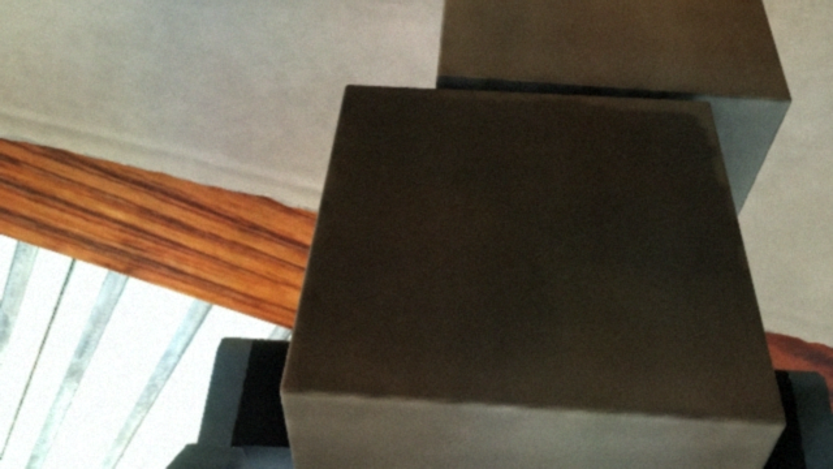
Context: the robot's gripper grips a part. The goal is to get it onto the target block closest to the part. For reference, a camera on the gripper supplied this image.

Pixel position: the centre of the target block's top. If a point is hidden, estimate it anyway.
(581, 209)

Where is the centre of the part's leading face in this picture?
(511, 226)

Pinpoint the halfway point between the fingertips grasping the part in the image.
(513, 361)

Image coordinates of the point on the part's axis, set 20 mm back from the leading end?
(511, 311)

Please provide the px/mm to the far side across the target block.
3.6

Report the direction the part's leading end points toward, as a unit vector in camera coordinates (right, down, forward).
[0.08, -0.71, 0.70]

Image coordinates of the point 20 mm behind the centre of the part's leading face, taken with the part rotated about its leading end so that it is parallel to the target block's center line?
(511, 316)

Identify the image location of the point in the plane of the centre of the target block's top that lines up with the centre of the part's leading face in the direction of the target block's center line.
(511, 200)

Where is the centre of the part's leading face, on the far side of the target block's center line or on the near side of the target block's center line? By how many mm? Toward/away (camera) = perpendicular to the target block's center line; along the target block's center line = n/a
3.1 mm to the near side

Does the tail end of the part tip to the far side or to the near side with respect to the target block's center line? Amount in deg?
4° to the near side

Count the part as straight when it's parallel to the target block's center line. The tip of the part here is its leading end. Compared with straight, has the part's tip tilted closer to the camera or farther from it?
Farther from the camera.

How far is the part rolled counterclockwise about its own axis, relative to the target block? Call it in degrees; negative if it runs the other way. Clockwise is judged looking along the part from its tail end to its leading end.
+2

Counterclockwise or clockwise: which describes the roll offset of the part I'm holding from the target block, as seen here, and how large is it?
Counterclockwise, 2°.

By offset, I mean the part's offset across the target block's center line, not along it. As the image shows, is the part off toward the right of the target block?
No

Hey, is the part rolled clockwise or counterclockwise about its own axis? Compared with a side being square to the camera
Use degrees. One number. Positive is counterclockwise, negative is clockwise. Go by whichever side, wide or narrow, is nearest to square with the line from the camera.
-4

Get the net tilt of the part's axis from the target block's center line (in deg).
4
